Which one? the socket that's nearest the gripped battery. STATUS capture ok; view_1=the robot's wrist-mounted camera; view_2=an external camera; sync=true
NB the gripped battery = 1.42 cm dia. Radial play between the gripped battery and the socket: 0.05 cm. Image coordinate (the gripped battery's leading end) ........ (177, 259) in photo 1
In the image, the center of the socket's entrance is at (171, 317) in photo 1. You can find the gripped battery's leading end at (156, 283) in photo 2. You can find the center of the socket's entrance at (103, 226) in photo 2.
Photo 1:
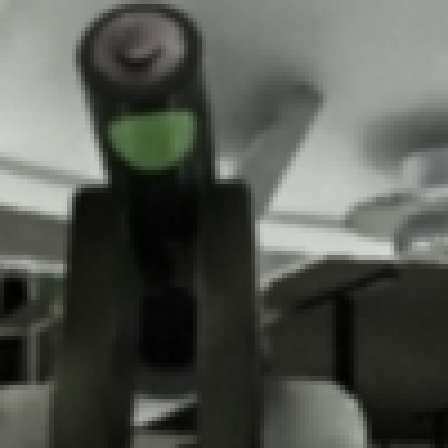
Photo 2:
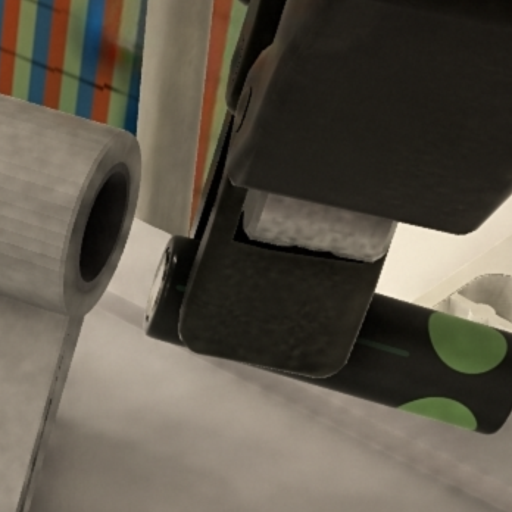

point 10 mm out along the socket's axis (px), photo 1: (186, 304)
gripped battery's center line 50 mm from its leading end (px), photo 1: (137, 43)
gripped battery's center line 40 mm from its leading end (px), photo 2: (440, 366)
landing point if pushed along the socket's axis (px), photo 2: (103, 266)
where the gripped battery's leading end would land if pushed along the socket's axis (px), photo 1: (165, 271)
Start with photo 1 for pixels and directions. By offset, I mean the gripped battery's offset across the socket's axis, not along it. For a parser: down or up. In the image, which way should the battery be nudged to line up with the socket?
down
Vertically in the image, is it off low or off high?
High
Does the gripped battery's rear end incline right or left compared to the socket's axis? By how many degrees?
left, 17°
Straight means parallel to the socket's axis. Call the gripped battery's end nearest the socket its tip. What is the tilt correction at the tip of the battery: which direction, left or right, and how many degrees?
Left, 17°
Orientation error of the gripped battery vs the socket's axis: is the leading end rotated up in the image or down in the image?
down
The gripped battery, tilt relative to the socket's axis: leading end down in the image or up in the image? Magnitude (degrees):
down, 14°
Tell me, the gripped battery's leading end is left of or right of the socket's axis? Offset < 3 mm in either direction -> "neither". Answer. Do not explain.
neither
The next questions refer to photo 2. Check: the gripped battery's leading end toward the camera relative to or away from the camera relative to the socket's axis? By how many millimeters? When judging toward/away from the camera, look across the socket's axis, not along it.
away, 5 mm
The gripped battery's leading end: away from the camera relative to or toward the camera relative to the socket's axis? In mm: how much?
away, 5 mm
